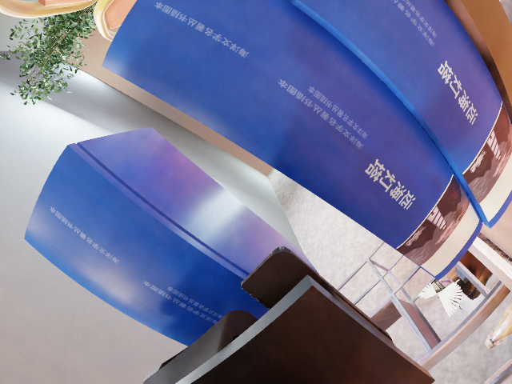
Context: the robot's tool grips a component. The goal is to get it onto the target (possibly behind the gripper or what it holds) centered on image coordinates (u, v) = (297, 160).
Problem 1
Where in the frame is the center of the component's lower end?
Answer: (248,229)
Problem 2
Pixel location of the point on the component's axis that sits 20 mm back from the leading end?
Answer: (230,249)
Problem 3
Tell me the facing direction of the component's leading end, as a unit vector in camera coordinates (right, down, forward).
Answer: [0.67, -0.74, -0.08]
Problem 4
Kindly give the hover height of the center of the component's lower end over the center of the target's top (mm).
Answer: 58.9
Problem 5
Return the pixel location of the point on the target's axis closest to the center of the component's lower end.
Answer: (249,225)
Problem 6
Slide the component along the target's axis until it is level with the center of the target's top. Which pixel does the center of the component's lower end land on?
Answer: (299,162)
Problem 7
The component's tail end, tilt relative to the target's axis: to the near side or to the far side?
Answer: near side
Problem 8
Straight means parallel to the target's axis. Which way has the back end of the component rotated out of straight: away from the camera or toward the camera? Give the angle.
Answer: Toward the camera, 12.2°
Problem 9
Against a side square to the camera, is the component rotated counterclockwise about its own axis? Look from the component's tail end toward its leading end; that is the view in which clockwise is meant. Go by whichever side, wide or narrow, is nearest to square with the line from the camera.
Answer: no
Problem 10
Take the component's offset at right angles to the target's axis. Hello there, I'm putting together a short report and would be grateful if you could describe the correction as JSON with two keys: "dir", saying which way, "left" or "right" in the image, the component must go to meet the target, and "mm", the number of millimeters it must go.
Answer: {"dir": "left", "mm": 1.8}
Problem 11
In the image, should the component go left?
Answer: Yes
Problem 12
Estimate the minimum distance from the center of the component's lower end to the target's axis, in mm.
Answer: 7.2
